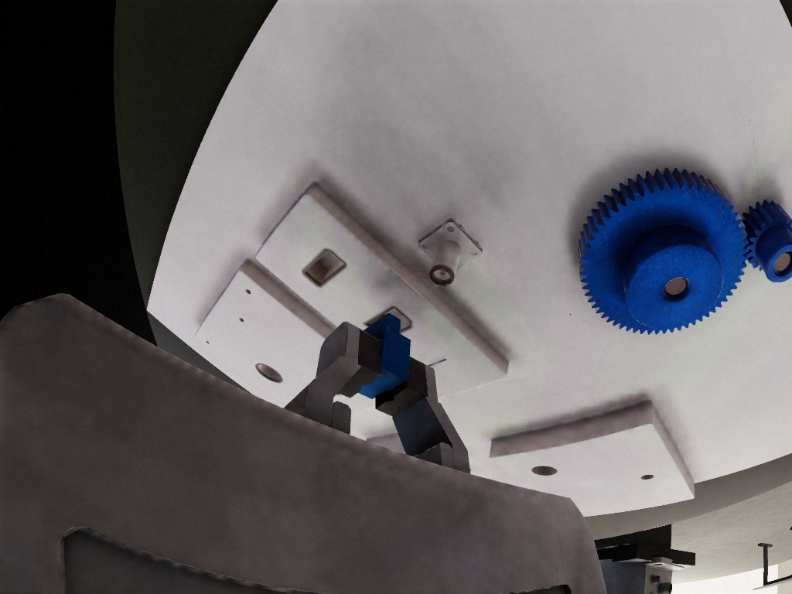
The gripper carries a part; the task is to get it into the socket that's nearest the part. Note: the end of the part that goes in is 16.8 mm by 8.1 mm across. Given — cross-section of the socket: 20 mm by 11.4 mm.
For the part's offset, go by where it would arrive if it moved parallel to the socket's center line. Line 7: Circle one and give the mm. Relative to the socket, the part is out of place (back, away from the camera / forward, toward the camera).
Forward, toward the camera, 11.6 mm
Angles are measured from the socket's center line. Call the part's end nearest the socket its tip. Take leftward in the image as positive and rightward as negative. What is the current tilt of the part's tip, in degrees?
13°
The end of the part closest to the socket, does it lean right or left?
It leans left.
